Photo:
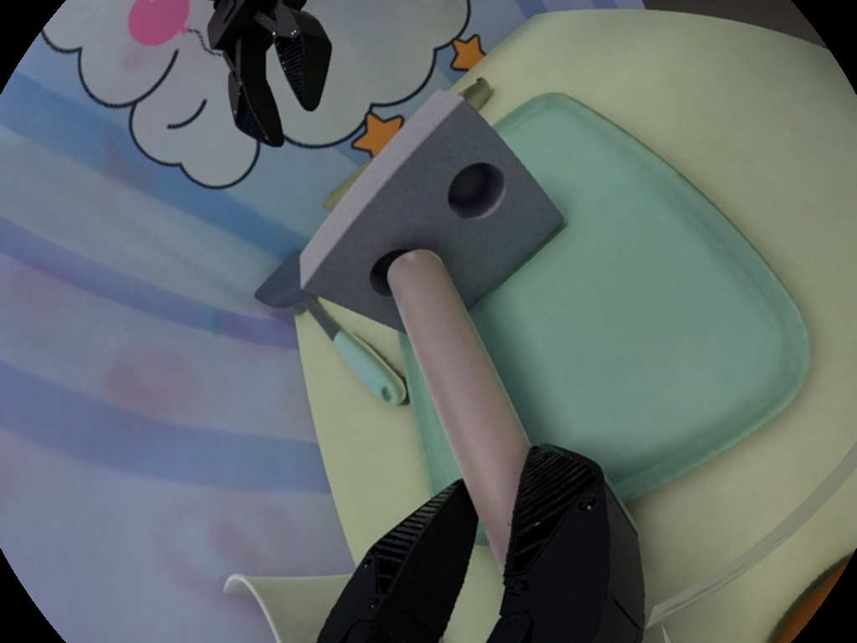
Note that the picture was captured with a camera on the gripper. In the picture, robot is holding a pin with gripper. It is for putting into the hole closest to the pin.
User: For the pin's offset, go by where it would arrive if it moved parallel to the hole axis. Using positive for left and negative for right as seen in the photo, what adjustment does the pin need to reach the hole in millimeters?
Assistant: +8.4 mm
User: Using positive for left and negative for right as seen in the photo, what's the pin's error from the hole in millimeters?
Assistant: -8.4 mm
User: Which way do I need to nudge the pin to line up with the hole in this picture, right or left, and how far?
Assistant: Left, 8.4 mm
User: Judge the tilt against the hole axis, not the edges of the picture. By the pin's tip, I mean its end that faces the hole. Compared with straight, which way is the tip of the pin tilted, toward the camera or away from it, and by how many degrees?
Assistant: Toward the camera, 11°
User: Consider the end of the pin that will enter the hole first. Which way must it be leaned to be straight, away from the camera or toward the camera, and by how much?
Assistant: Away from the camera, 11°
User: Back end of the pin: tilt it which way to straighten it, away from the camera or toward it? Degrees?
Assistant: Toward the camera, 11°
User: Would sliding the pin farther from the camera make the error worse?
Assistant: No
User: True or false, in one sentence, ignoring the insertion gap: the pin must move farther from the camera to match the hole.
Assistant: True, it must move farther from the camera.
